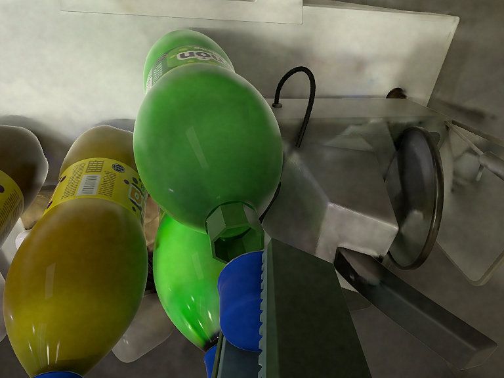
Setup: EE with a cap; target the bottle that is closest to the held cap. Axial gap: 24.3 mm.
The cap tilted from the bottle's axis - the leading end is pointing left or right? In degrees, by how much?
8° right
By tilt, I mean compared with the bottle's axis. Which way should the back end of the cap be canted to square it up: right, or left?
It should be canted right.
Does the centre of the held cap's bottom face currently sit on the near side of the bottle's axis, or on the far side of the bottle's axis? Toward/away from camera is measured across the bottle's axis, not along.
near side
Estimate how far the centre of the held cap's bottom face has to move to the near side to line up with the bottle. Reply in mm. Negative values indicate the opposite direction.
-2.3
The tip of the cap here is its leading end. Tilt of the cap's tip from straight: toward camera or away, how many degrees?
Away, 6°
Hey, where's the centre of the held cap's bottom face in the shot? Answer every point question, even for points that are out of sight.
(260,282)
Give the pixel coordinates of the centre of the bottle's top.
(238,245)
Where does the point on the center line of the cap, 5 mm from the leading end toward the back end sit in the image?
(261,293)
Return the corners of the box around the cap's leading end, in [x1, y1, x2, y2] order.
[217, 250, 302, 311]
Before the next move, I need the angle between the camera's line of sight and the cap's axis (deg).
47
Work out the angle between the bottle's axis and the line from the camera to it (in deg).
45
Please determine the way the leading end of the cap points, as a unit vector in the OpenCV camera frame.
[-0.08, -0.50, 0.86]
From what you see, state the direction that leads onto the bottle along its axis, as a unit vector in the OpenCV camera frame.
[-0.24, -0.55, 0.80]
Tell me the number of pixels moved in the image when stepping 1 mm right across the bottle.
2.3
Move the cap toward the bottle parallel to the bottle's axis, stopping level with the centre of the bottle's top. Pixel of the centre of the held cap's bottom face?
(245,239)
